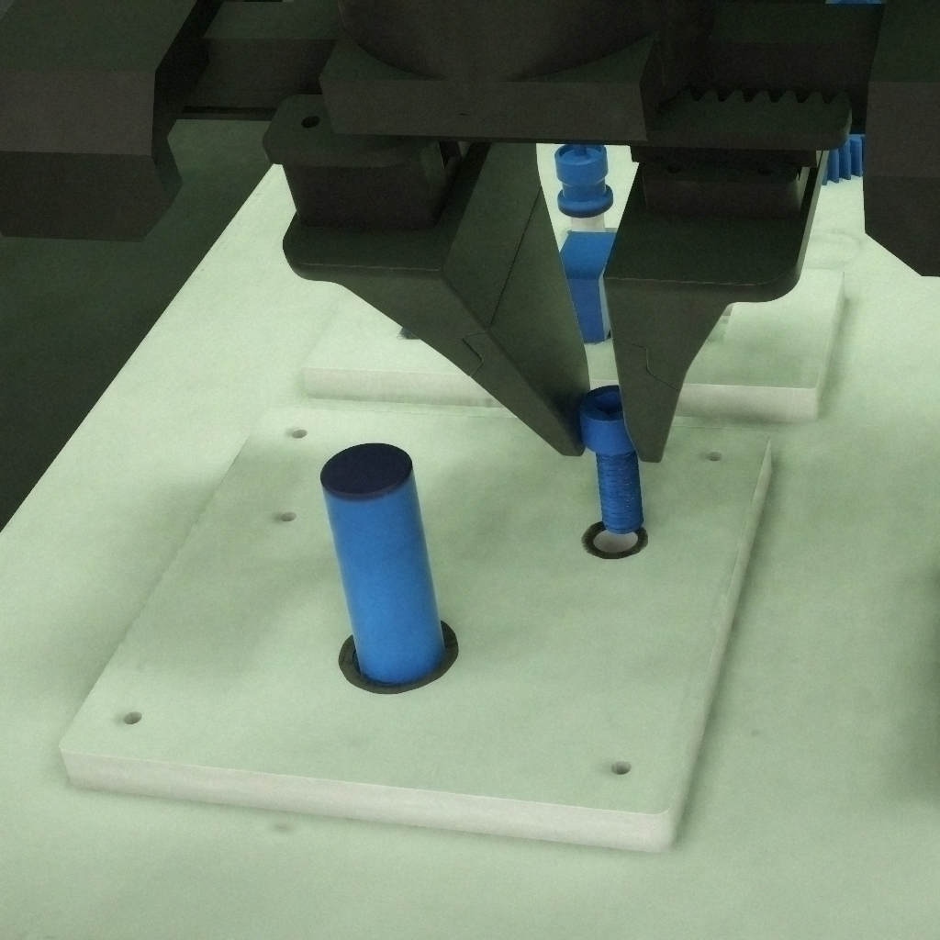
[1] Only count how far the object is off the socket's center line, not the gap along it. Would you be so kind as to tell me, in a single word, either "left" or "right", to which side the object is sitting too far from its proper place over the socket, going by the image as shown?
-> right
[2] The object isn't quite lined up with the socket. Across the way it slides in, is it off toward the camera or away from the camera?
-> away
